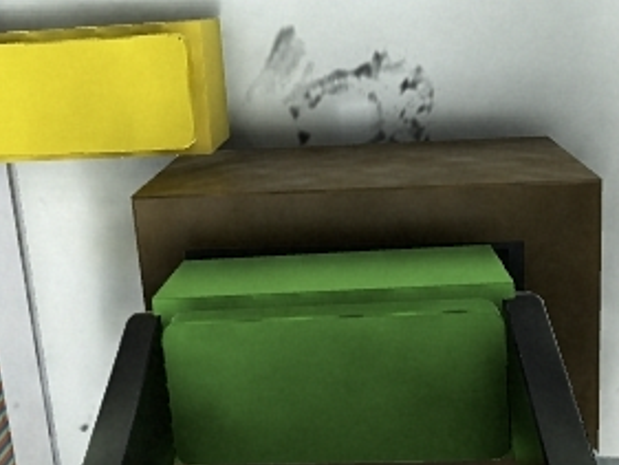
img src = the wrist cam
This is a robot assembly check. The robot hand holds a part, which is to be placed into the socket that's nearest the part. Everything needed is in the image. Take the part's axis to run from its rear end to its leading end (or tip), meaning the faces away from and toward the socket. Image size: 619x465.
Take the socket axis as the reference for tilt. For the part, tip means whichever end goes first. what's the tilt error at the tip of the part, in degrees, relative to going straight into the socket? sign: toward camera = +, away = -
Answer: -5°
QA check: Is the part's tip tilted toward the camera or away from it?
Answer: The tip is tilted 5° away from the camera.
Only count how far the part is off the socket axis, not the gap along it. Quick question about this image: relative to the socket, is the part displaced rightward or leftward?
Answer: It's displaced leftward.
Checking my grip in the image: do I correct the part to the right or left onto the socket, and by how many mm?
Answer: Right, 3 mm
